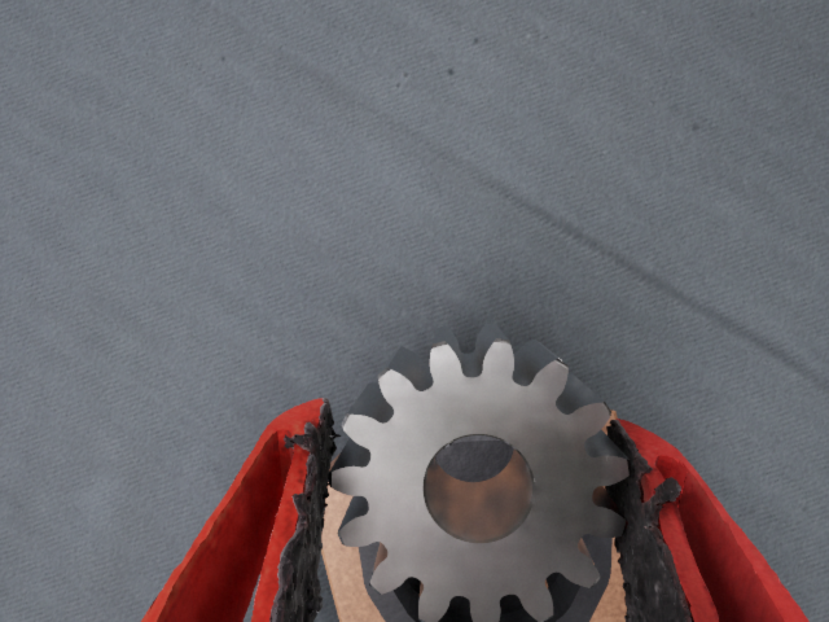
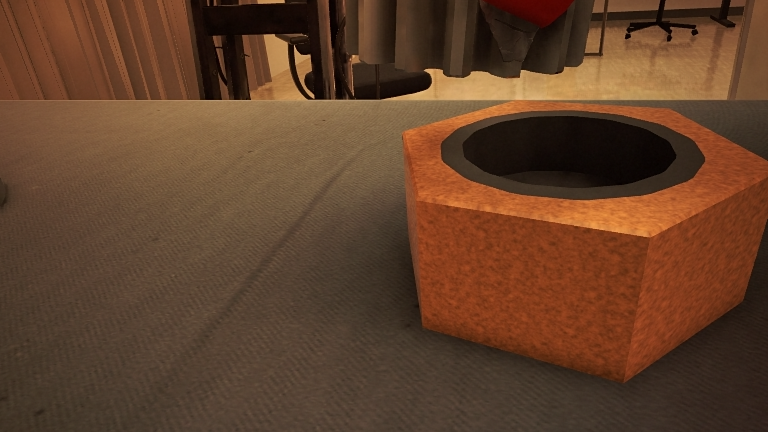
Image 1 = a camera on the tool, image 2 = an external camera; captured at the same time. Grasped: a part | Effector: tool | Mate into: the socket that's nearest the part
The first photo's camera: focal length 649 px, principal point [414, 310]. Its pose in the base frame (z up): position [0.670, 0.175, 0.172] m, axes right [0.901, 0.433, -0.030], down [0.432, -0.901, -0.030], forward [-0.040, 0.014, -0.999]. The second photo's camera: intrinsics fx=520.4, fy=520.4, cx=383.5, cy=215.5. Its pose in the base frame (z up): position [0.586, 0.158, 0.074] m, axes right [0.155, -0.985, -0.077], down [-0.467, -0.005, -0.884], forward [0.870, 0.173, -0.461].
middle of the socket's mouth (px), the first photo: [484, 544]
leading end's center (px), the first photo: [472, 440]
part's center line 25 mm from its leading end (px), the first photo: [478, 487]
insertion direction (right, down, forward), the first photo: [0.03, 0.03, 1.00]
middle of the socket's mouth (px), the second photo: [562, 145]
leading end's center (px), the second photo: [461, 53]
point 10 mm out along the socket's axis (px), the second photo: [566, 101]
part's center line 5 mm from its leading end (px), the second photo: [464, 24]
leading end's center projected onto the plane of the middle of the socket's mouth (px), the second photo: [462, 173]
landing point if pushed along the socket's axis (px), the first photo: [465, 421]
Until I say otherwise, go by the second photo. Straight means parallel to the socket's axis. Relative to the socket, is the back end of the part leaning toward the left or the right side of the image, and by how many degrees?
Toward the right side, 5 degrees
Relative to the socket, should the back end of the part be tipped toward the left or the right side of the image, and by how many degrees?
Toward the left side, 5 degrees
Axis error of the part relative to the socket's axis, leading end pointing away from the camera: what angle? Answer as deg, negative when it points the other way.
-1
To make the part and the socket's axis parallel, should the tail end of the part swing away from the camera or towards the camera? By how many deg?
towards, 1°
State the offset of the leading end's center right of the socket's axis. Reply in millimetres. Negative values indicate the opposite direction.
-21
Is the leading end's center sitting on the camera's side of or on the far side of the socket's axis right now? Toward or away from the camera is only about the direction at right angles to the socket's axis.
camera's side
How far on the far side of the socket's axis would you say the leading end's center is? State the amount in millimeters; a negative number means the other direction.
-17
